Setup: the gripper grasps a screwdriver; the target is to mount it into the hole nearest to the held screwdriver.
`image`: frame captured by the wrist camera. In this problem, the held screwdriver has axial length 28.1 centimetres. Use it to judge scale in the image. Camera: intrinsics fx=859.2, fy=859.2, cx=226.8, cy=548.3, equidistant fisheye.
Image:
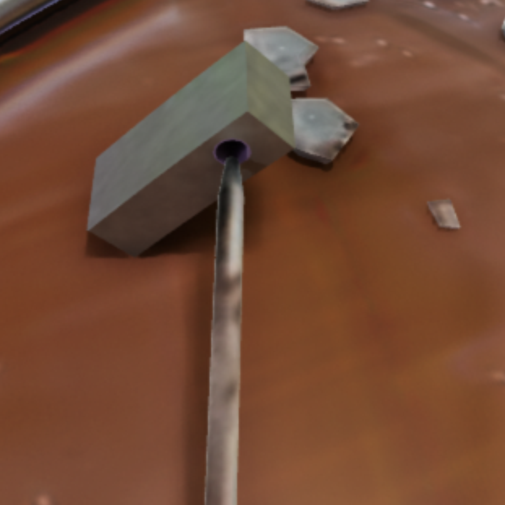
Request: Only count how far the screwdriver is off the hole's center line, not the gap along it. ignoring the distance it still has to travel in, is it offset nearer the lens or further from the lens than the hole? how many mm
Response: further from the lens, 1.8 mm
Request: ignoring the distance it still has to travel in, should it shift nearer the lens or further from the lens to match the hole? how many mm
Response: nearer the lens, 1.8 mm
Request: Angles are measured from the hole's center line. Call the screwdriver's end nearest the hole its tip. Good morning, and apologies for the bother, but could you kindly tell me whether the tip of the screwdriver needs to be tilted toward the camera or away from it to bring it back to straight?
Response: Away
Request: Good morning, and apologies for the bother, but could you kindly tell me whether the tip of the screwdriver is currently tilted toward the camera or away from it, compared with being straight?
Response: Toward
